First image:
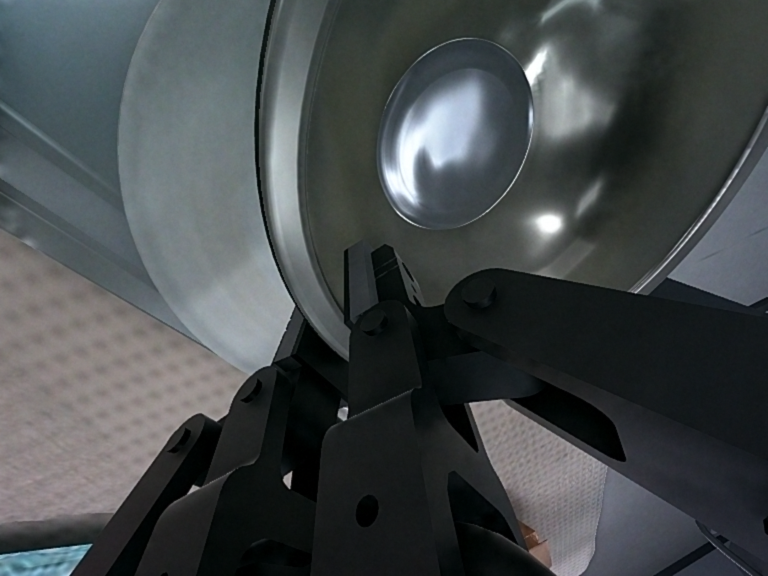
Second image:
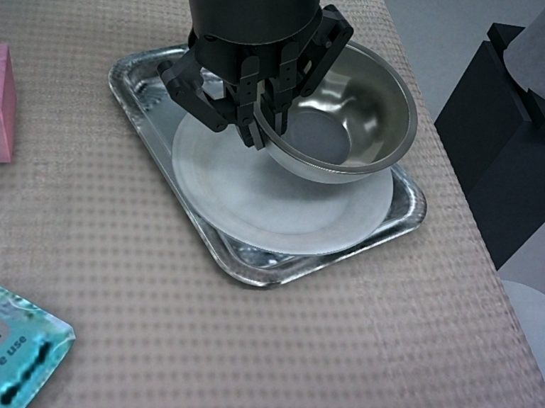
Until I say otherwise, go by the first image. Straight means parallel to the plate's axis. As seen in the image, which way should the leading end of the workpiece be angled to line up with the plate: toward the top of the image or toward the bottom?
bottom

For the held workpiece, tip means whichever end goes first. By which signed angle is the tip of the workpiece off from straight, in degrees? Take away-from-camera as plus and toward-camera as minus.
-4°

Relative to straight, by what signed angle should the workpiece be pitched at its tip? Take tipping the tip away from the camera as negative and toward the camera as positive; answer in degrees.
-4°

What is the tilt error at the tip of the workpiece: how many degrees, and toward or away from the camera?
4° toward the camera

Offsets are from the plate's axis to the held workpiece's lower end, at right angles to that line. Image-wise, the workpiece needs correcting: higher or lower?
Lower

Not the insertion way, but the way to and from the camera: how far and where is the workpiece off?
10.6 mm too far from the camera

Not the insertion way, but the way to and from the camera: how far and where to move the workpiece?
10.6 mm closer to the camera

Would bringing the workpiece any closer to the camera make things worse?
No
